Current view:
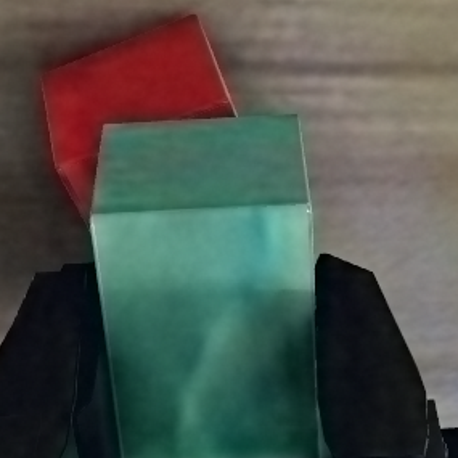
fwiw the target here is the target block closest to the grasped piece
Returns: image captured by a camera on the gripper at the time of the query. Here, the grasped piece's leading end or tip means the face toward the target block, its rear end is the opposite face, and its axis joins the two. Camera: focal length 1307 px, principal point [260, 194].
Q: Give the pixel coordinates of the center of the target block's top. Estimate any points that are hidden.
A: [205, 266]
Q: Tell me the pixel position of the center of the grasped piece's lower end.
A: [214, 281]
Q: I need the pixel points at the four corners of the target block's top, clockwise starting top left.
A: [52, 168], [229, 96], [336, 350], [186, 411]
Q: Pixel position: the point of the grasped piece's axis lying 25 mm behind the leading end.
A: [214, 372]
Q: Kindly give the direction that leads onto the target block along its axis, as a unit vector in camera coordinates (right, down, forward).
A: [-0.21, -0.57, 0.80]
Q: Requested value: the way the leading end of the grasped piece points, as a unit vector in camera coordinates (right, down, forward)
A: [-0.03, -0.48, 0.88]
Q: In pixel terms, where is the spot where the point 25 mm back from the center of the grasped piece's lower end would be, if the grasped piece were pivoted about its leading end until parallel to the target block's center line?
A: [244, 385]
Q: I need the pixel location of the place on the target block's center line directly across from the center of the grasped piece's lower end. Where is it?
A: [213, 295]
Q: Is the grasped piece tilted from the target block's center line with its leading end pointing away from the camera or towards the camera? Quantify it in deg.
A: Away, 8.8°
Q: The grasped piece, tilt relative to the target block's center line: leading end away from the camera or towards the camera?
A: Away
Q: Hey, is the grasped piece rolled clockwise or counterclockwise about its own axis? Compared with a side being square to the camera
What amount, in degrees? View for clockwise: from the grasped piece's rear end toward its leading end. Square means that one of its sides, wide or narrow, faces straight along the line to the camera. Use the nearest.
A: Counterclockwise, 3.6°
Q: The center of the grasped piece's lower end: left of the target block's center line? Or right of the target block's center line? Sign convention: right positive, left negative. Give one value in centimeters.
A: 0.07
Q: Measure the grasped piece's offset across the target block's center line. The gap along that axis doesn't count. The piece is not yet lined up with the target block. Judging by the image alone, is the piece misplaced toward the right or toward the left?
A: Toward the right
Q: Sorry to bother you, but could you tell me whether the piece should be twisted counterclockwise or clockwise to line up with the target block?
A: Counterclockwise
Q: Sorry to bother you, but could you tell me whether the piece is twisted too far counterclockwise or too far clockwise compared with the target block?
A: Clockwise
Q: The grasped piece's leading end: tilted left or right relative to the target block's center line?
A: Right
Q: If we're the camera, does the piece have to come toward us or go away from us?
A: away from us
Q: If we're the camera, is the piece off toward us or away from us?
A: toward us
